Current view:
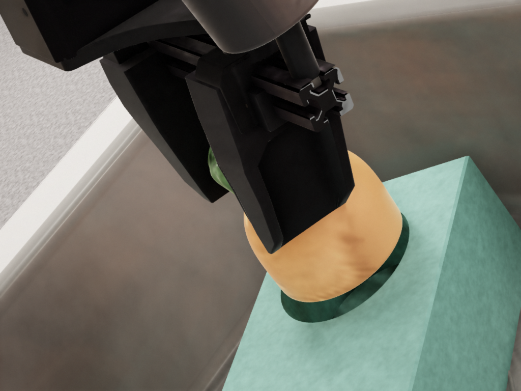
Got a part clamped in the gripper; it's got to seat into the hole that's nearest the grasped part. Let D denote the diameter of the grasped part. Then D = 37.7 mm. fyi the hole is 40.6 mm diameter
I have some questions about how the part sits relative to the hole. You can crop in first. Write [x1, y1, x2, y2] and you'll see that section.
[230, 120, 480, 370]
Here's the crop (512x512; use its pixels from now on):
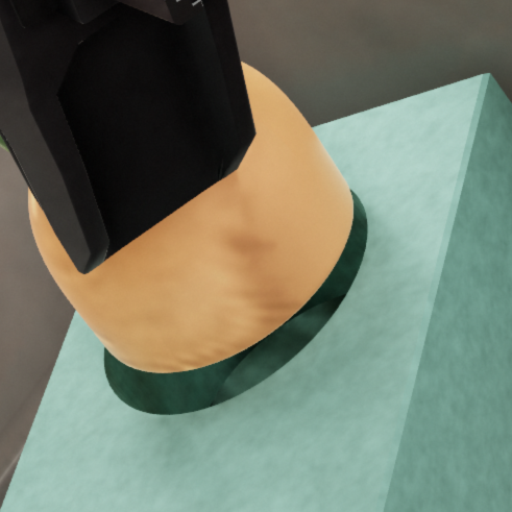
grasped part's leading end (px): [224, 266]
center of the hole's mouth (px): [232, 292]
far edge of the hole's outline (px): [181, 230]
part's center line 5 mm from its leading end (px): [205, 239]
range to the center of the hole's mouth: 31.9 cm
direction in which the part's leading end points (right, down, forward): [0.51, 0.71, 0.48]
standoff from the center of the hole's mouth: 4.8 mm
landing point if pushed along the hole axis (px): [244, 291]
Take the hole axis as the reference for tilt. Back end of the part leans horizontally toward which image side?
Right
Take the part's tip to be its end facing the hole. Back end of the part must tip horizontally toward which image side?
Left
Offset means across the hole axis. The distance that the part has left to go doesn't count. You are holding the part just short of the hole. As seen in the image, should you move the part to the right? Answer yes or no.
No
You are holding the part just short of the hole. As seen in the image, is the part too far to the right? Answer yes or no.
Yes
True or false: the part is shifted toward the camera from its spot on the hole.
True
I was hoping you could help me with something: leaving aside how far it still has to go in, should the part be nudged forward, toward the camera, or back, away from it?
back
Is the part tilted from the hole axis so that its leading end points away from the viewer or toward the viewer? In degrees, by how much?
1.3° away
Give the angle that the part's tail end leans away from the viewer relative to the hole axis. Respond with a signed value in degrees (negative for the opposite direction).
-1.3
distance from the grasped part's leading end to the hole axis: 2.1 mm
